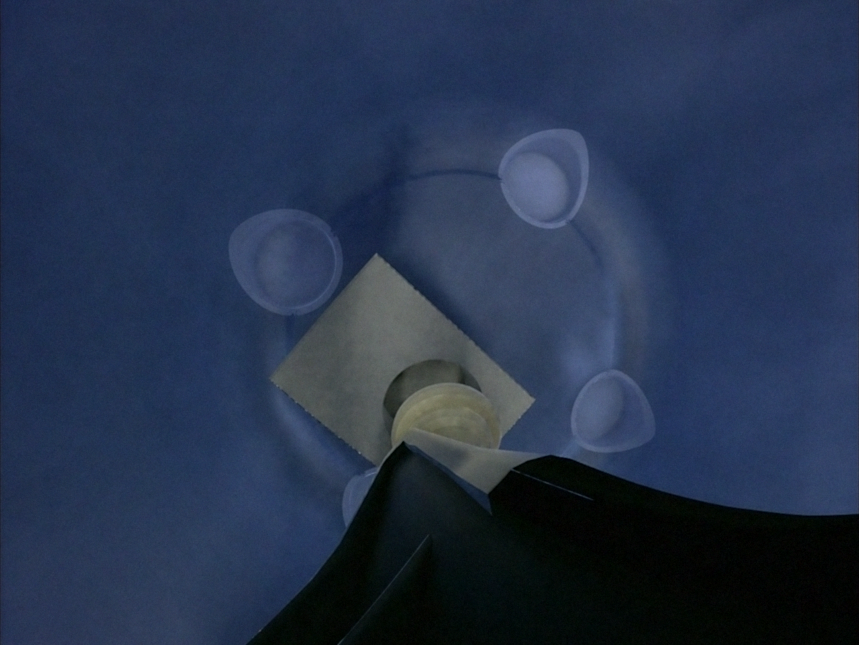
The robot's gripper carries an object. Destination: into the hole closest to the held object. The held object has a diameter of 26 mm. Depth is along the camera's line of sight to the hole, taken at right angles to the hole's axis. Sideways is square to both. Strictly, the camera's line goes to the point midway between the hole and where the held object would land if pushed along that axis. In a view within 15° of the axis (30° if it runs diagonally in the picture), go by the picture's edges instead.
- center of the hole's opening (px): (434, 409)
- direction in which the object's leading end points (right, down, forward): [-0.05, -0.22, 0.97]
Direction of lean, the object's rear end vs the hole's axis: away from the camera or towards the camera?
away
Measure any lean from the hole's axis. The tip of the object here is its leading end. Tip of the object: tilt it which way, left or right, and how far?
8° to the left
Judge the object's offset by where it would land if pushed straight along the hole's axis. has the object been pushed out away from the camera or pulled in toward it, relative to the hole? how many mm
pulled in toward the camera, 1.7 mm
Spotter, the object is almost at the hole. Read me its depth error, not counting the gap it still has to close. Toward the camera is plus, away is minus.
+1.7 mm
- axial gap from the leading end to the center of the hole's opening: 21.5 mm
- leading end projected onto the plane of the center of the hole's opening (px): (432, 404)
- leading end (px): (446, 431)
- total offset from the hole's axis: 1.7 mm
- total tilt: 10°
